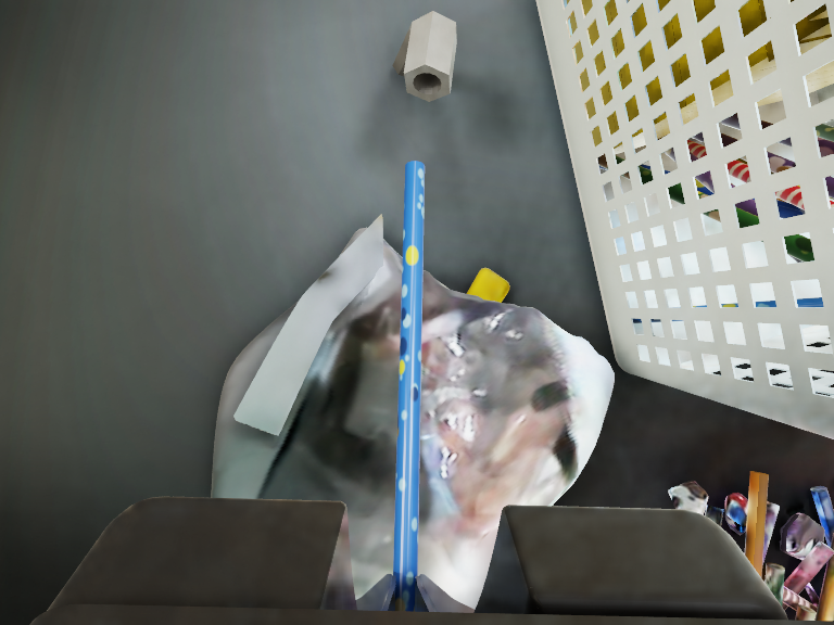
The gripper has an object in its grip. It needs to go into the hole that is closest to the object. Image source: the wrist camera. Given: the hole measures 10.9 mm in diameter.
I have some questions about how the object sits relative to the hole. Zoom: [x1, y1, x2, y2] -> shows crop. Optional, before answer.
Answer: [290, 0, 530, 240]
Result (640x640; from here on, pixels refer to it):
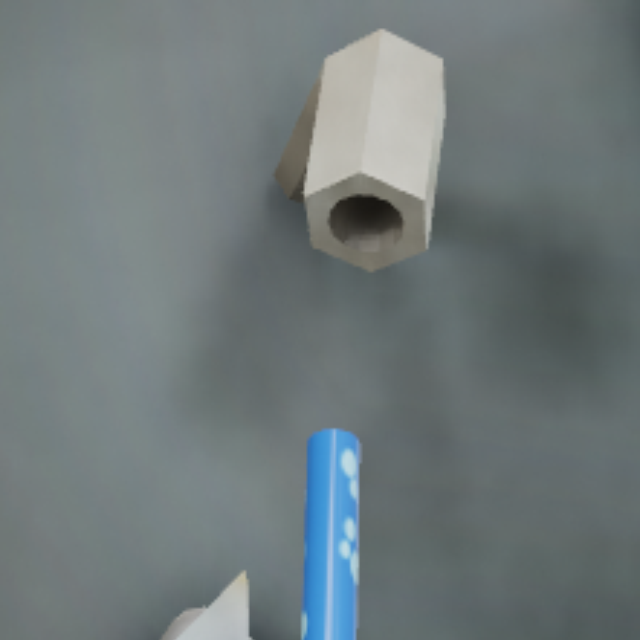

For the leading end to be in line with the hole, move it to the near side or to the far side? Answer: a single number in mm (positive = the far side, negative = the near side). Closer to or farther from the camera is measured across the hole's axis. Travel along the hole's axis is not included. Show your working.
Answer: Leading end at (333, 442), hole at (366, 224)
Gap along the axis ≈ 35.3 mm
Pushed straight in, it lands at (364, 227)
Its miss has a component of 3.8 px to the far side
Scale that way ≈ 5.19 px/mm
Offset = 3.8 / 5.19 = 0.7 mm
Answer: -0.7

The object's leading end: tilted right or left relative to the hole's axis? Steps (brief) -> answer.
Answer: Leading end at (333, 442)
20 mm back along its center line: (330, 579)
If it were straight, that would be at (313, 576)
The difference has a component of 16.7 px right
At about 7.82 px/mm, that's 16.7 / 7.82 = 2.1 mm
Its back end leans asin(2.1 / 20) = 6° that way, so its leading end points left
Answer: left

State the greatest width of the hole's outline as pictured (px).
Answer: 77

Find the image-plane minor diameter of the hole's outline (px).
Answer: 56

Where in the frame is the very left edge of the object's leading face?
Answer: (307, 441)

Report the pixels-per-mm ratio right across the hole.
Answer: 7.2

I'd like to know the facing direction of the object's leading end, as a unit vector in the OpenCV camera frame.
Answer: [0.02, -0.96, 0.29]
